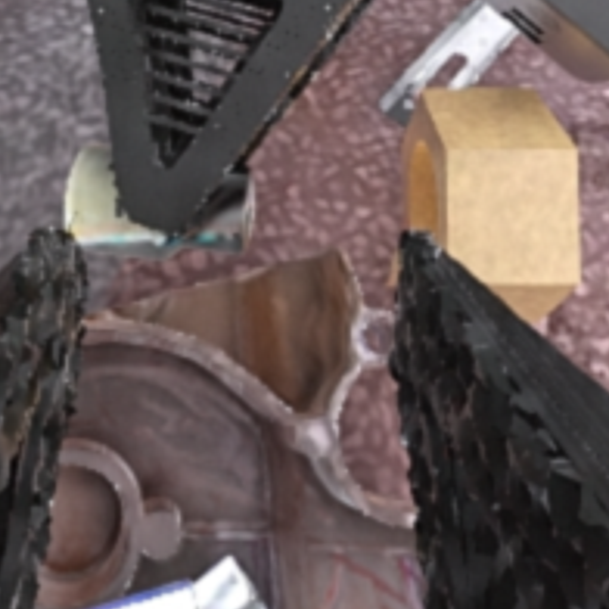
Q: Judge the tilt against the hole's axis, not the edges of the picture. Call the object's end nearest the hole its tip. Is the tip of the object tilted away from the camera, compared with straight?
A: No

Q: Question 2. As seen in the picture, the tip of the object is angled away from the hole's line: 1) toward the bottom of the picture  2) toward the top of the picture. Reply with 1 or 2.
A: 1

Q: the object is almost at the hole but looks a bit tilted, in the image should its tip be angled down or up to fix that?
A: its tip should be angled up.

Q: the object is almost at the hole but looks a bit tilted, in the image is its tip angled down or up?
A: its tip is angled down.

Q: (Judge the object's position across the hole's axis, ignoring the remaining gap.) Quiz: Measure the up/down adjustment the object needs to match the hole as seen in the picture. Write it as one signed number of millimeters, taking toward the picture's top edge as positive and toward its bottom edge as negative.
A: +2 mm

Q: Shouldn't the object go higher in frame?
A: Yes
